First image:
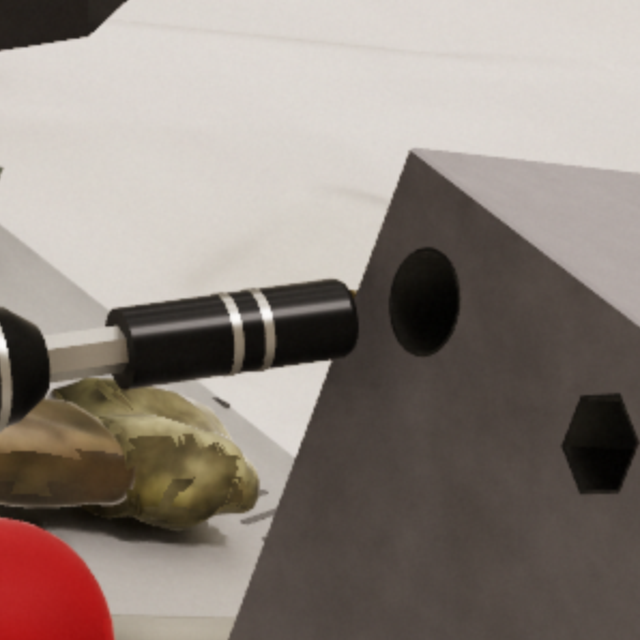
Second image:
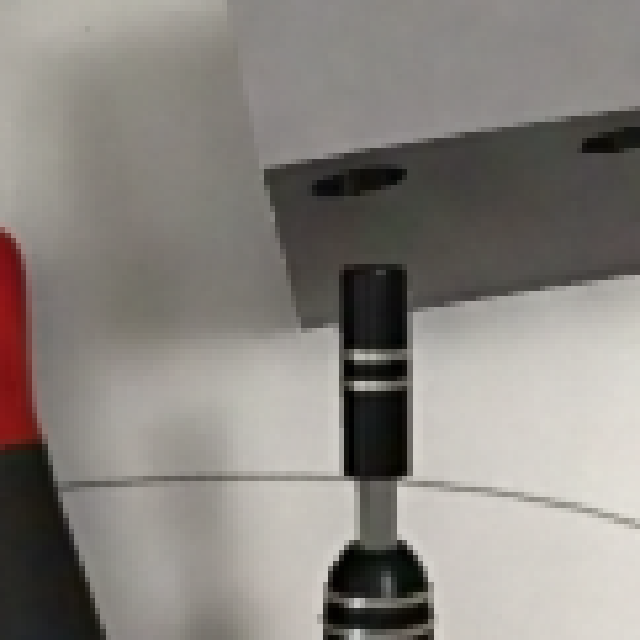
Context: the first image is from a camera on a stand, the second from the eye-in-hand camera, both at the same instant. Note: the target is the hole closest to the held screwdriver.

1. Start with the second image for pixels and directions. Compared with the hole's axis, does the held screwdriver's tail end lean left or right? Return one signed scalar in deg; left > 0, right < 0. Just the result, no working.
10

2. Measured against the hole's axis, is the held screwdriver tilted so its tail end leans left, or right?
Left

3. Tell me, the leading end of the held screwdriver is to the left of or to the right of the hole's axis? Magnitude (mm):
0 mm

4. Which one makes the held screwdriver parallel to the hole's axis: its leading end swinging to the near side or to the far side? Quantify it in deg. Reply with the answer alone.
Far side, 17 degrees

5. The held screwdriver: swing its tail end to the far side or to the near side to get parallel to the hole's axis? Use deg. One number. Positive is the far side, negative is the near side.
-17

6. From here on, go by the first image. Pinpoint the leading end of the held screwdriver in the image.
[343, 317]

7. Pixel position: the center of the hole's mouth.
[424, 302]

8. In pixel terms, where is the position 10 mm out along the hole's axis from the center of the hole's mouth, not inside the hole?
[330, 294]

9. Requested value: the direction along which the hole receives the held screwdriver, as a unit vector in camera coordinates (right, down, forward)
[0.75, 0.06, 0.66]

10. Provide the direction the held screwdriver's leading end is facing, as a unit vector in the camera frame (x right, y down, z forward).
[0.89, -0.13, 0.43]

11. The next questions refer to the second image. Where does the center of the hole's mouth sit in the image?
[358, 182]

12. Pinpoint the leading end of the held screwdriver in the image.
[373, 267]

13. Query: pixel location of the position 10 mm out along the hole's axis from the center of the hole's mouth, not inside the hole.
[379, 286]

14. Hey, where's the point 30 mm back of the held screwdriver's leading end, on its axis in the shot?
[377, 579]

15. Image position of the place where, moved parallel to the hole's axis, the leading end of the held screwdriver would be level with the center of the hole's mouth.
[357, 187]

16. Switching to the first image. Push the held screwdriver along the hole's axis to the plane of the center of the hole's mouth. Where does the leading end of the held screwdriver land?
[415, 322]
